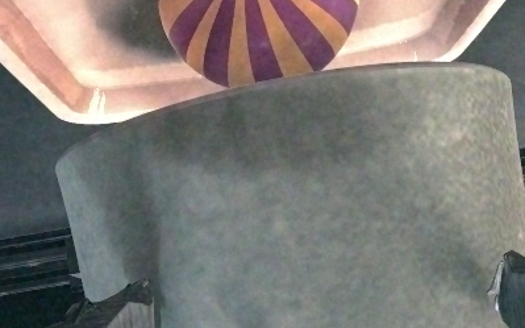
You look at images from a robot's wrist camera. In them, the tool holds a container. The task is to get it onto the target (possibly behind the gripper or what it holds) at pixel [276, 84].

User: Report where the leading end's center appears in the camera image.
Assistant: (284, 130)
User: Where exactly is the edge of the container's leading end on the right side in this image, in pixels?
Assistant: (503, 89)
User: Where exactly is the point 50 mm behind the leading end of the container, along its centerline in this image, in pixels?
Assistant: (317, 307)
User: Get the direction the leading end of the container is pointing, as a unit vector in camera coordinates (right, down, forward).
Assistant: [-0.18, -0.98, 0.11]
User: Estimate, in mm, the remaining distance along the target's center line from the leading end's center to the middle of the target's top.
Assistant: 11.7 mm
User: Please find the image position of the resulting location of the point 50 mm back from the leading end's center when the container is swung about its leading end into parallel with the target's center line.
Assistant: (317, 307)
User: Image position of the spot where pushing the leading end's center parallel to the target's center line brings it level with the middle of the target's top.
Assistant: (277, 91)
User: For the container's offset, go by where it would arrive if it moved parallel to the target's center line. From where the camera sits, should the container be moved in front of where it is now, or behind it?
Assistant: in front
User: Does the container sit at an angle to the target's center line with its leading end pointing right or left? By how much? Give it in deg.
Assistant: 0°
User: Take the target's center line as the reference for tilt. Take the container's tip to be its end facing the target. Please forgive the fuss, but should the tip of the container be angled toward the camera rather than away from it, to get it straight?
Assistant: No
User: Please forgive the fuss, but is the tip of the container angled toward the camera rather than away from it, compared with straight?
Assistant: Yes
